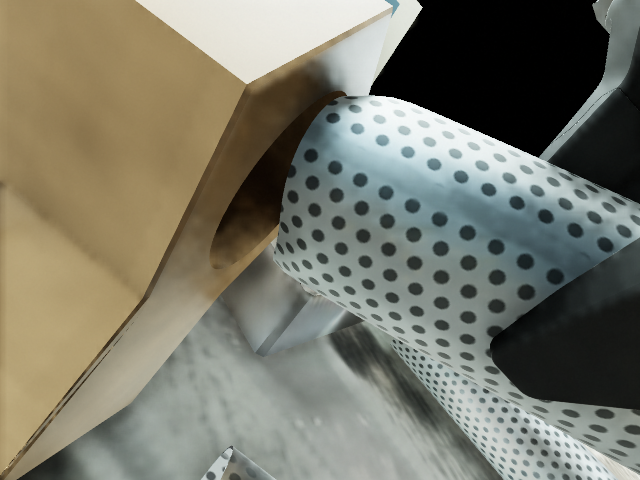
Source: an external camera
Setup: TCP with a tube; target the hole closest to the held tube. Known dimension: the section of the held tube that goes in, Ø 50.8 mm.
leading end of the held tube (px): [315, 178]
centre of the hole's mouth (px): [284, 186]
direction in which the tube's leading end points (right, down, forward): [-0.87, -0.47, 0.13]
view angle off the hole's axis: 76°
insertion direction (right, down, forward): [-0.79, -0.61, 0.06]
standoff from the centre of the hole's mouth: 5 mm
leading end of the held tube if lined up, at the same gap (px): [299, 198]
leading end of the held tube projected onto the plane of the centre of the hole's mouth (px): [300, 167]
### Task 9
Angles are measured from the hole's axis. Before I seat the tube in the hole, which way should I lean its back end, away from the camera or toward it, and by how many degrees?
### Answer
Away from the camera, by 3 degrees.
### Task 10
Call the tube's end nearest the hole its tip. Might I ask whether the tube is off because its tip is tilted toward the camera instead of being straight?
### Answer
No
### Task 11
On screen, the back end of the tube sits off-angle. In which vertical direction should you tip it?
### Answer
Down
